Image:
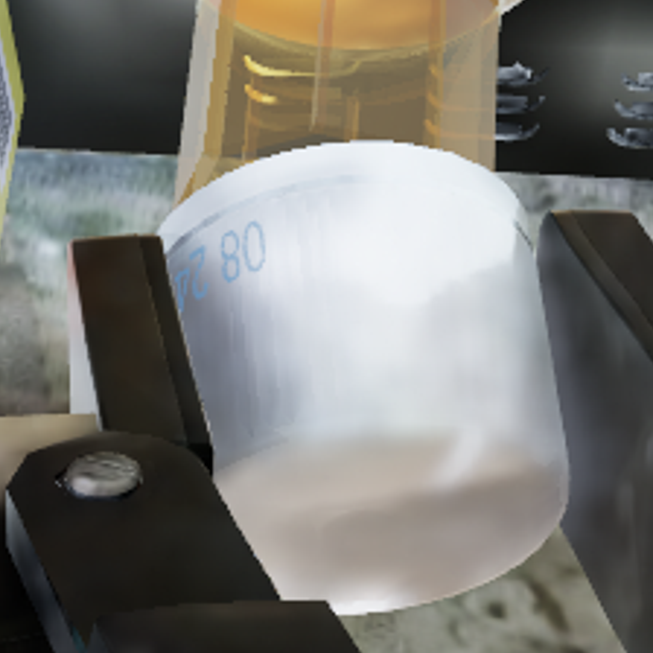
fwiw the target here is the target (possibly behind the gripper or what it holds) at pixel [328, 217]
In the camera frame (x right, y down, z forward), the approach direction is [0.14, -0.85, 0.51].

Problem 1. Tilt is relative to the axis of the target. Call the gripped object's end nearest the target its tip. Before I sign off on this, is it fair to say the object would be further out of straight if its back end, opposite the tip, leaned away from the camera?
No
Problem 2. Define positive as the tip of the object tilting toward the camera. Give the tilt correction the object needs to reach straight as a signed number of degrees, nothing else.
4
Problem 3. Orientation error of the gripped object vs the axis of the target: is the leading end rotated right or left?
Left
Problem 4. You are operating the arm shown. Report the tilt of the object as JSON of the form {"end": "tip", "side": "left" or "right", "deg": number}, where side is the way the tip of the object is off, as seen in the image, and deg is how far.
{"end": "tip", "side": "left", "deg": 9}
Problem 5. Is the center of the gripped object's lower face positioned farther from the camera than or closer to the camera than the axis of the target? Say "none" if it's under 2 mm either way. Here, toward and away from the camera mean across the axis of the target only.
none
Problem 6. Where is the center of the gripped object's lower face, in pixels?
(334, 262)
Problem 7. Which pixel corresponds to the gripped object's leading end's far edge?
(329, 367)
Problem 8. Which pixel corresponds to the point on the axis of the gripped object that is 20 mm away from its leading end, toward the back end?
(363, 478)
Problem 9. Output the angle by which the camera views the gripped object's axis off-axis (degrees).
54 degrees
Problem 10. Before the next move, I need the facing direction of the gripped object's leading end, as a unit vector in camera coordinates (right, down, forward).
[-0.01, -0.81, 0.59]
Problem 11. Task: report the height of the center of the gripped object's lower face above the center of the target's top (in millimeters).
4 mm
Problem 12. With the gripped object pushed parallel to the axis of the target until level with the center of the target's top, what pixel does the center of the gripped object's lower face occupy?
(336, 217)
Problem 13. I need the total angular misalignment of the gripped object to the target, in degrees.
10 degrees
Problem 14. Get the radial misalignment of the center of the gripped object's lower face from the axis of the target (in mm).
1 mm
